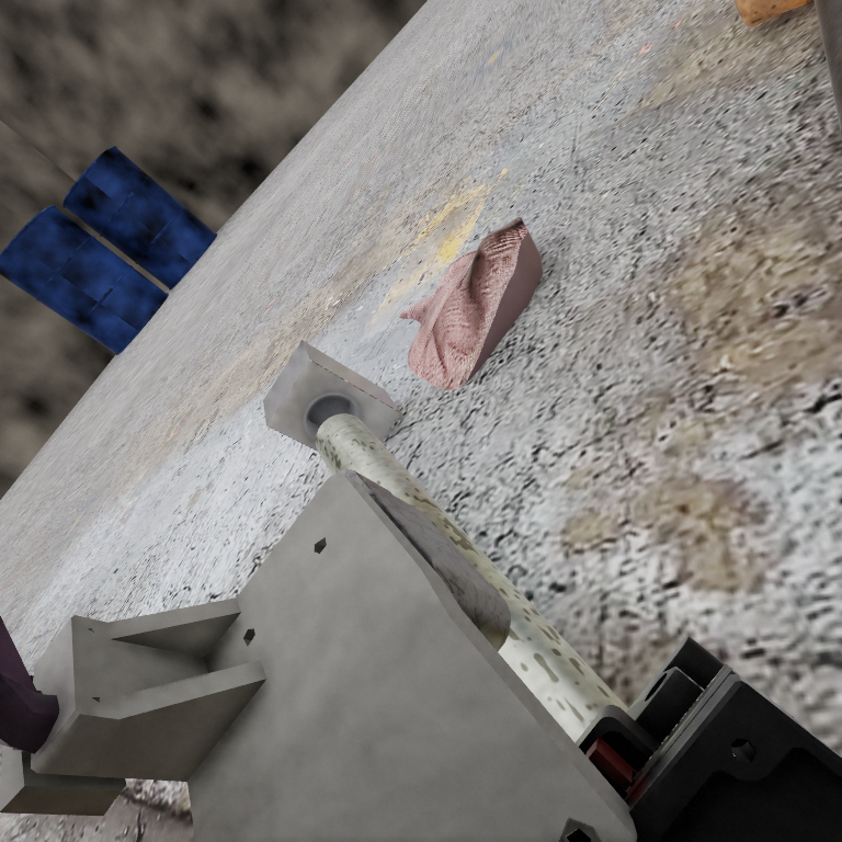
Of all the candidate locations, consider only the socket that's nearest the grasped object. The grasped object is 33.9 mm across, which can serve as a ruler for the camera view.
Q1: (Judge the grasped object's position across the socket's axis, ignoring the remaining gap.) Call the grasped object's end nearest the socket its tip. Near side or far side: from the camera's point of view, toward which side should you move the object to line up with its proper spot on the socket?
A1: Near side
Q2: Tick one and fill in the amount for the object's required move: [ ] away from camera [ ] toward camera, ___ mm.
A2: Toward camera, 3 mm
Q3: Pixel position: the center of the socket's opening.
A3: (332, 419)
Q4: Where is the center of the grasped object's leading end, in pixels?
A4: (341, 438)
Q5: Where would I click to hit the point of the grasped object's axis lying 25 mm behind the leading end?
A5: (353, 453)
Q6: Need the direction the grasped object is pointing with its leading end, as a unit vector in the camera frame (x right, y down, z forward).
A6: [-0.40, -0.33, 0.85]
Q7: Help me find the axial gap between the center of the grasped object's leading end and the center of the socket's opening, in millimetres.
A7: 25
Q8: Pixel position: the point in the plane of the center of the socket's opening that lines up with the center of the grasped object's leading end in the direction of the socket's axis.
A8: (335, 423)
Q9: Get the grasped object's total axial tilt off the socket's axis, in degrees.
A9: 7
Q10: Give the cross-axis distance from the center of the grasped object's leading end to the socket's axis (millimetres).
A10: 3
